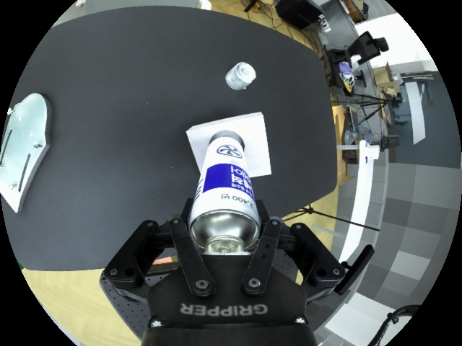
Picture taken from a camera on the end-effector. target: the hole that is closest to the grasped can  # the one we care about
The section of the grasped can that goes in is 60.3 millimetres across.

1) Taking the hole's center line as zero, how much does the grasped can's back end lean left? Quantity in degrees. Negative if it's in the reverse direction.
-6

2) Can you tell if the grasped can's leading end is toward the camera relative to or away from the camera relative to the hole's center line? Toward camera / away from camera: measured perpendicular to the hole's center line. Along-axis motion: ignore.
Away

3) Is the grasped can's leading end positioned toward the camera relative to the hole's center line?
No

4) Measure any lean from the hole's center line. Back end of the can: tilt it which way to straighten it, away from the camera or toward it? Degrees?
Away from the camera, 2°

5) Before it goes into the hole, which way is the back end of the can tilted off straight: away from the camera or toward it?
The back end is tilted 2° toward the camera.

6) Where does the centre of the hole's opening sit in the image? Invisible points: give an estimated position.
(226, 147)

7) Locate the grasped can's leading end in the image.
(225, 152)

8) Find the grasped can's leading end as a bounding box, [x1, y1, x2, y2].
[208, 136, 242, 167]

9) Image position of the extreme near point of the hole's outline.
(231, 130)

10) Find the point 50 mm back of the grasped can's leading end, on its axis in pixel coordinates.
(225, 167)

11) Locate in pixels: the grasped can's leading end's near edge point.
(229, 137)

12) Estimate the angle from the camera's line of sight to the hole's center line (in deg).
22°

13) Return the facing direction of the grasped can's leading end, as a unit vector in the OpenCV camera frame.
[-0.03, -0.51, 0.86]

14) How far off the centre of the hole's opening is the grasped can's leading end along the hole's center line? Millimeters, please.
Can't tell exactly from this far: roughly 0 to 8 mm. A closer look would settle it.

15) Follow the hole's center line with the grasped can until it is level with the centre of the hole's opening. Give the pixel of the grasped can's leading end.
(225, 151)

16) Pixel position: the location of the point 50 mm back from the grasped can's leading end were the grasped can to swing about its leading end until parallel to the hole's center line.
(221, 167)
